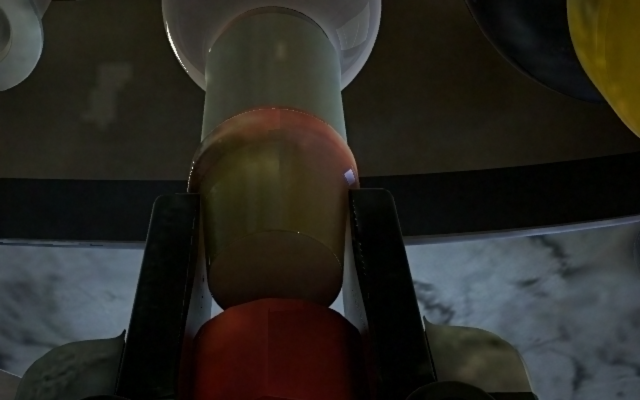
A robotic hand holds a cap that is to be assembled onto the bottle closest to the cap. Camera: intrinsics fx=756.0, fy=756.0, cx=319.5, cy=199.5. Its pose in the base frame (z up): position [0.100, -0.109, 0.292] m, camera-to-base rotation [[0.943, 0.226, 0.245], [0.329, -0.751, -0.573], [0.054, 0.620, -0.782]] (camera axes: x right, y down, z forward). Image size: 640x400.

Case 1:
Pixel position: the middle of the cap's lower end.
(277, 360)

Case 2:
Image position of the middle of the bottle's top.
(275, 281)

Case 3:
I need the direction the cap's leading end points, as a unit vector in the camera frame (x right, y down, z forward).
[-0.06, -0.62, 0.78]

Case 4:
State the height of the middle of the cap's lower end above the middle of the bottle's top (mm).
7.2 mm

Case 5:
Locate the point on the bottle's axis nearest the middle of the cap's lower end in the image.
(276, 321)

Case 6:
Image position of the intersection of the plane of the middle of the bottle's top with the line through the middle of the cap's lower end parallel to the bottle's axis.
(277, 320)

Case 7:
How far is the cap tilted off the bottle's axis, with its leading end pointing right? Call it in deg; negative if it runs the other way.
0

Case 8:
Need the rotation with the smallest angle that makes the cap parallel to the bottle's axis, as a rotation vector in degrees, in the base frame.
[0, 0, 0]

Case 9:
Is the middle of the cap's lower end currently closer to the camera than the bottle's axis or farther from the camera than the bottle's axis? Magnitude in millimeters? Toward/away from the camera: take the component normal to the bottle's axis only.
farther, 7.5 mm

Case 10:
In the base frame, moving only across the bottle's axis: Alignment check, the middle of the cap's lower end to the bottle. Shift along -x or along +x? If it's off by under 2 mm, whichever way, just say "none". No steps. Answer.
-x

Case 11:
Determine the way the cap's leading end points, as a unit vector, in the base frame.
[-0.01, 0.00, -1.00]

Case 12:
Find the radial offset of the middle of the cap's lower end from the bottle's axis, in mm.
7.5 mm
